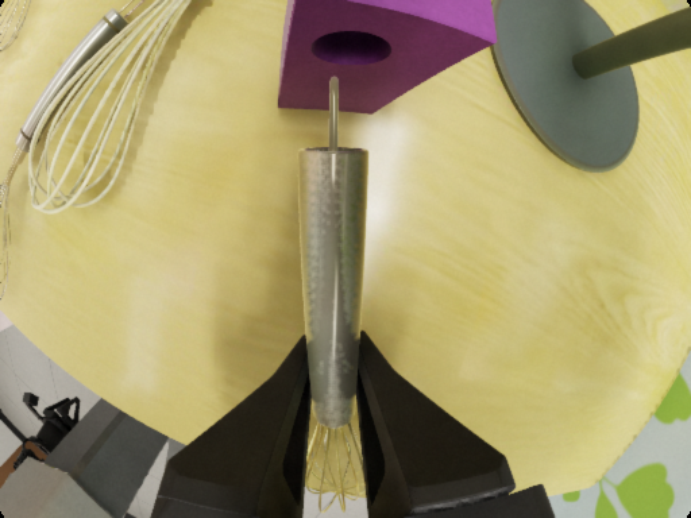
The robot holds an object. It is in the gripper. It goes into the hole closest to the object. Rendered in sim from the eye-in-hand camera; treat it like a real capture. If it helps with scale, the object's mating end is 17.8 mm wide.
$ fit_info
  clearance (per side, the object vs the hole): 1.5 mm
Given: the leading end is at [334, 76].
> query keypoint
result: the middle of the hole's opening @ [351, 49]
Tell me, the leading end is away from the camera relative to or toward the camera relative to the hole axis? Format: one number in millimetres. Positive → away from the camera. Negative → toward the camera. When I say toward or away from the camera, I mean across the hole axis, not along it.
-3.0
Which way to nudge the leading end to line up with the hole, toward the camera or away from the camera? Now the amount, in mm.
away, 3.0 mm
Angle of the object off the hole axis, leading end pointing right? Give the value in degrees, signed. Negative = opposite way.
-0.6
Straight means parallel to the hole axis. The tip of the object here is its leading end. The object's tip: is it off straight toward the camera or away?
Toward, by 11.4°.
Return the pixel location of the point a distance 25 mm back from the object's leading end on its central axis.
[333, 174]
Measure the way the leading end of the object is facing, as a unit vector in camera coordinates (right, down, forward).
[0.02, -0.91, -0.42]
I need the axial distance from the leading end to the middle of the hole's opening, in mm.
9.4 mm
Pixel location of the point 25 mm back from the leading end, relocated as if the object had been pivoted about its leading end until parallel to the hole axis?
[331, 175]
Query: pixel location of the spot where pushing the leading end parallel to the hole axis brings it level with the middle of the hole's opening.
[335, 44]
